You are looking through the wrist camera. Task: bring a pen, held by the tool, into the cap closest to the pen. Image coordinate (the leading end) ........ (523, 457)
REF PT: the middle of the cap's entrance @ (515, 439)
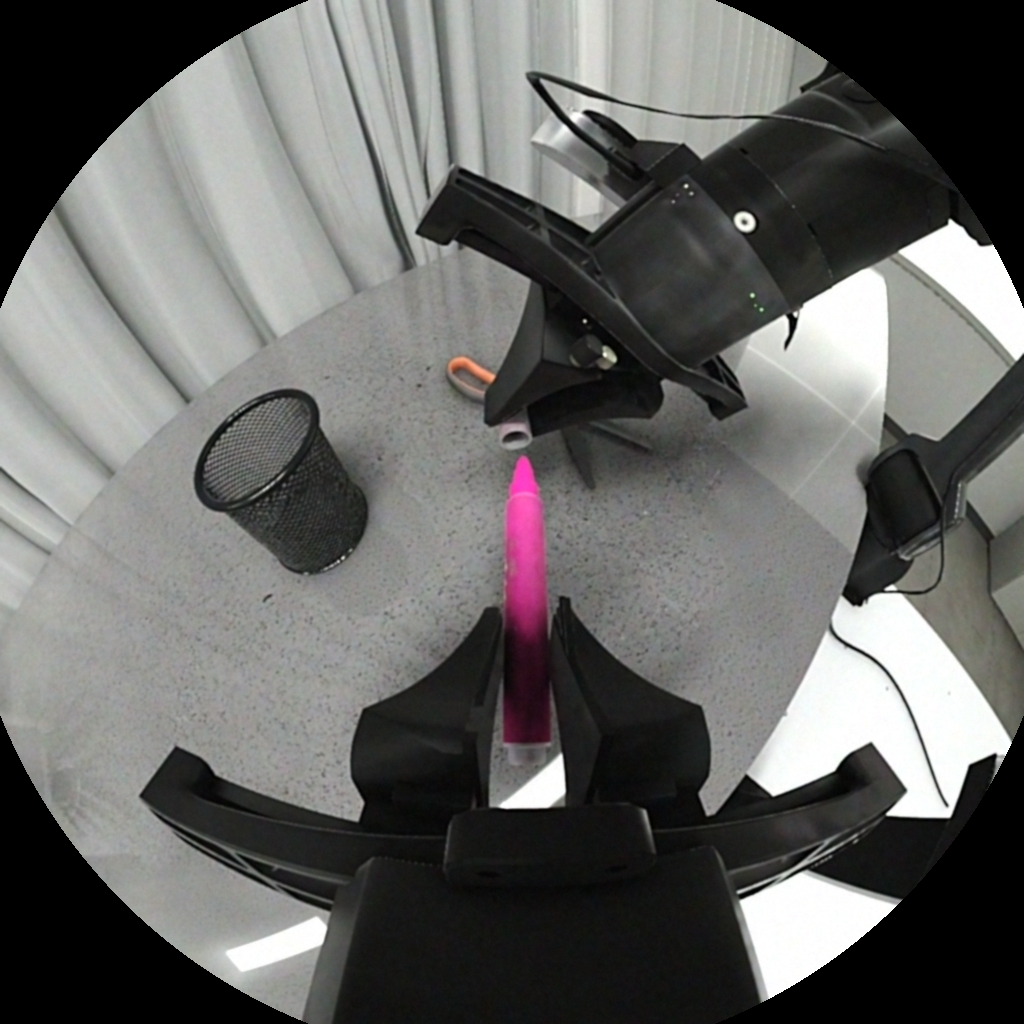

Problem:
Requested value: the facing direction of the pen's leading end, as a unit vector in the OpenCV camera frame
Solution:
[0.00, -0.83, 0.56]
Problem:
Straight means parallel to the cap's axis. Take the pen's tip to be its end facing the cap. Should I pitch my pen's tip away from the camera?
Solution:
No.
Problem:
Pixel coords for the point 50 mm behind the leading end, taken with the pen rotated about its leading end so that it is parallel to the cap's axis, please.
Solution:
(540, 562)
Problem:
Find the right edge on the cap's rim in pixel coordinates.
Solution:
(529, 437)
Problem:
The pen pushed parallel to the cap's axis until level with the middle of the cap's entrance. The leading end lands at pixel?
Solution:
(520, 439)
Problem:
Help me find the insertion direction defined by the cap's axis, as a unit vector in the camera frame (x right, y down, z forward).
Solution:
[-0.12, -0.87, 0.47]
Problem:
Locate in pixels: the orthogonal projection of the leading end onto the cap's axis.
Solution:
(518, 457)
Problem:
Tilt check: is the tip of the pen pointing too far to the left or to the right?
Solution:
right
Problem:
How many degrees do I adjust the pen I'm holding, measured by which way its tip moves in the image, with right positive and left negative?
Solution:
-6°
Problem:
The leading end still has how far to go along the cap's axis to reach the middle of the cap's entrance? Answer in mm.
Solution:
10.4 mm
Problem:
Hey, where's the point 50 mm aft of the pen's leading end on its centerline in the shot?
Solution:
(525, 558)
